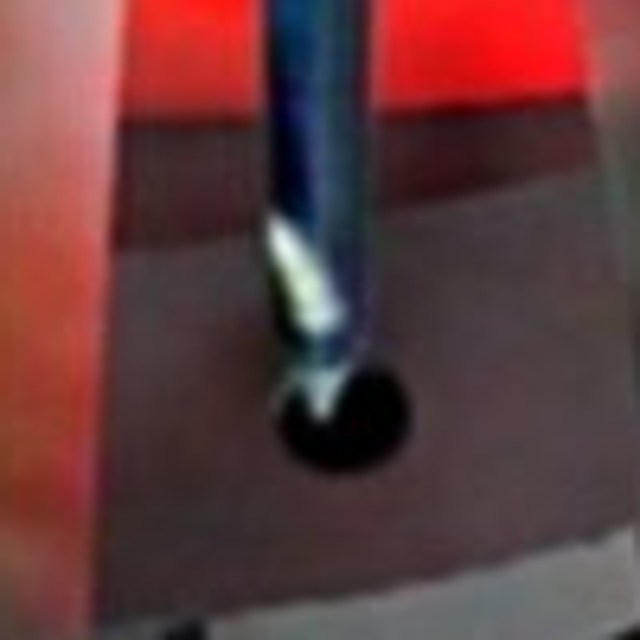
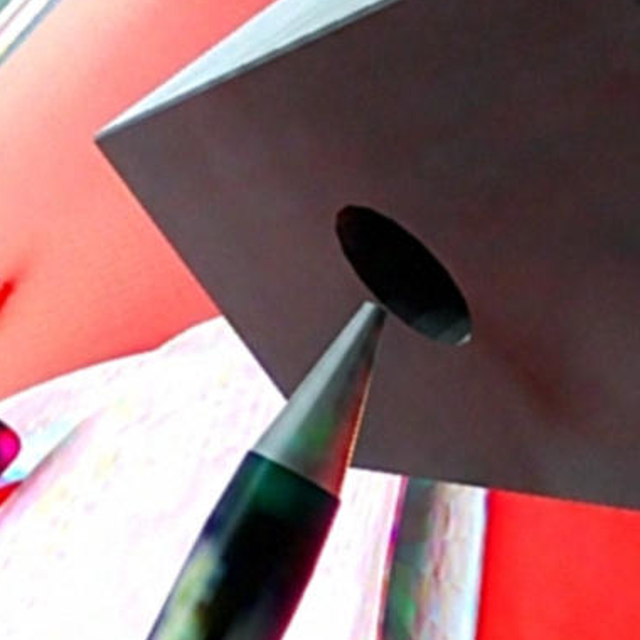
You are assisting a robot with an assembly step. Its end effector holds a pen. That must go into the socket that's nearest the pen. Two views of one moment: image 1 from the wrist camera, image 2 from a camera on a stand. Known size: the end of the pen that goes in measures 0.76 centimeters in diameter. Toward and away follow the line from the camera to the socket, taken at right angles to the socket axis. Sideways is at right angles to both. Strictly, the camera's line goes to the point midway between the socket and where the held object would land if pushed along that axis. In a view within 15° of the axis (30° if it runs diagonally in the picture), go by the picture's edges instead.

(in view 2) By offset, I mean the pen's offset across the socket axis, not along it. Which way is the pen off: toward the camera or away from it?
Toward the camera, 1.8 mm.
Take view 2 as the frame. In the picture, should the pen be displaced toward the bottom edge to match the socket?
No
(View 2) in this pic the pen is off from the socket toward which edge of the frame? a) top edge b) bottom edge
b
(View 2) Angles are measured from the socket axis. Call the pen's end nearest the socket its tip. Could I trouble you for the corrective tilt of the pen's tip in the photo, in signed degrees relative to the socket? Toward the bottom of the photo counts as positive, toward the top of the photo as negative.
+23°
